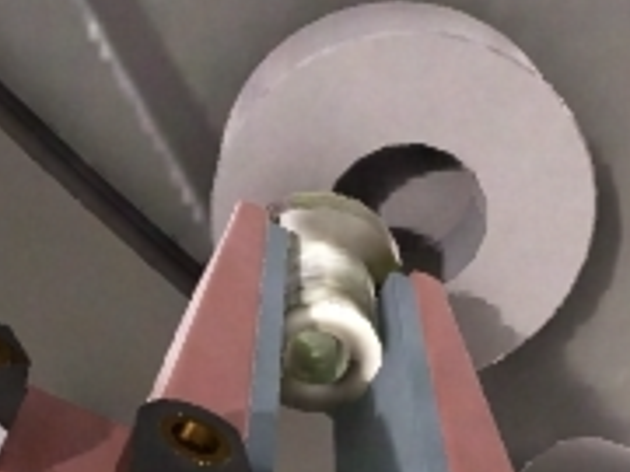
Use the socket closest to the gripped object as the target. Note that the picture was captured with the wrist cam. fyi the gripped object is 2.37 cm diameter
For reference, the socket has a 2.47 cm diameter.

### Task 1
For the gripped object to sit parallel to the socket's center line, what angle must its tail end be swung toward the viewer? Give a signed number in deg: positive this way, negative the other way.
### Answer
0
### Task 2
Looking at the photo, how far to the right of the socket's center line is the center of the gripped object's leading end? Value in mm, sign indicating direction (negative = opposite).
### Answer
-14.1
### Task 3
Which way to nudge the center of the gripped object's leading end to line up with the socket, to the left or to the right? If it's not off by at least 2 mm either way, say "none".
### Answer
Right
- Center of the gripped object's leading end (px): (316, 267)
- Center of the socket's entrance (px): (406, 220)
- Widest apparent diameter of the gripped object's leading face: 167 px
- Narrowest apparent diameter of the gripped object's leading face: 146 px
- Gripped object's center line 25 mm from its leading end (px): (317, 349)
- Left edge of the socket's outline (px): (323, 232)
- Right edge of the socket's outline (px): (488, 208)
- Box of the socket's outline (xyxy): [324, 143, 487, 293]
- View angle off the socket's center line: 22°
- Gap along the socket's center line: 8.9 mm
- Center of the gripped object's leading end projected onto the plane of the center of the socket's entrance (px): (315, 243)
